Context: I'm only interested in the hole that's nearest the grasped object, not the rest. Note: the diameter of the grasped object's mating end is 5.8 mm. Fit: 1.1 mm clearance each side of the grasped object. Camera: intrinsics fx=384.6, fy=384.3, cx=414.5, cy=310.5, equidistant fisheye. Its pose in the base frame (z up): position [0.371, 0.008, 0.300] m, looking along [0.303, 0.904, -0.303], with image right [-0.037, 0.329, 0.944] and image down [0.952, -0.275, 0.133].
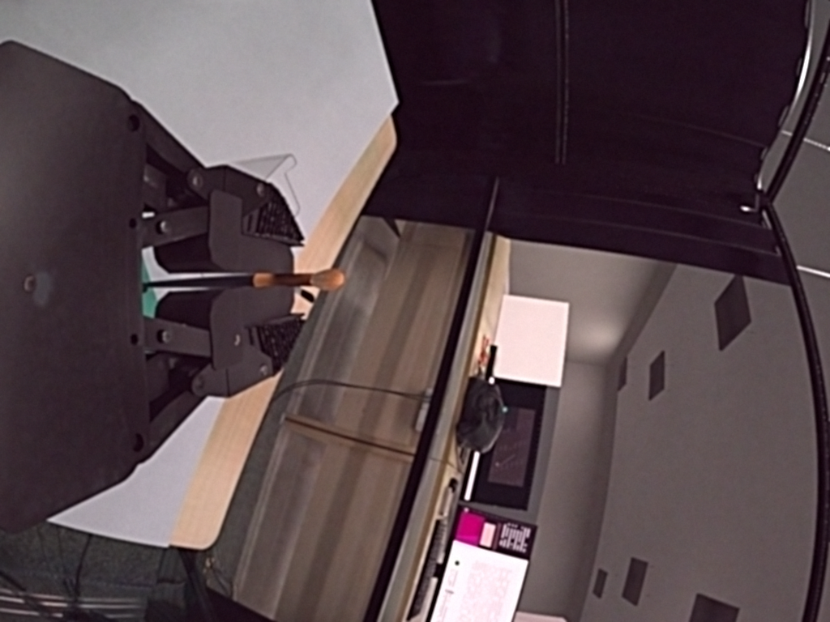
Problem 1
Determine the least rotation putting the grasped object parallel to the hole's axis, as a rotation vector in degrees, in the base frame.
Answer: [2, 6, 0]
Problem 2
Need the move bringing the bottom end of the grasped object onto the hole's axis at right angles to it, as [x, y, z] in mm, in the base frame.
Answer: [2.6, -0.3, 0.0]
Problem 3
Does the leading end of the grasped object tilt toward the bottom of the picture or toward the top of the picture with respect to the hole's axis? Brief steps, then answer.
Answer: Leading end at [147, 284]
50 mm back along its center line: [188, 283]
If it were straight, that would be at [187, 292]
The difference has a component of 9.0 px toward the top of the picture
At about 1.63 px/mm, that's 9.0 / 1.63 = 5.5 mm
Its tail end leans asin(5.5 / 50) = 6° that way, so its leading end points toward the bottom of the picture
Answer: down
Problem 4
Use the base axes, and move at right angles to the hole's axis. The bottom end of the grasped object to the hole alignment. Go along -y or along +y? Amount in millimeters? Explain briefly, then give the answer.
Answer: Move toward the bottom of the picture ≈ 2.5 mm, along [0.93, -0.37, 0.00]
Move to the far side ≈ 0.6 mm, along [0.37, 0.93, 0.00]
y: 2.5 × -0.37 + 0.6 × 0.93 = -0.4 mm
Answer: -y, 0.4 mm
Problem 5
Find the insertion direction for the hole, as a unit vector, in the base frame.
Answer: [0.00, 0.00, -1.00]
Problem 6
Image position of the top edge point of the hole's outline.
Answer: [144, 282]
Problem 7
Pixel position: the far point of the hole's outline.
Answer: [148, 288]
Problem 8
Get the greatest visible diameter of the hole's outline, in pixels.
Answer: 11 px
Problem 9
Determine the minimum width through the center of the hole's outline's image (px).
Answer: 9 px
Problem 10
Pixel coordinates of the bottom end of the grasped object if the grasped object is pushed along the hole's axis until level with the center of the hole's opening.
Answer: [143, 284]
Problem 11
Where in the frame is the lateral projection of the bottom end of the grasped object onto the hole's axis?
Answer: [147, 288]
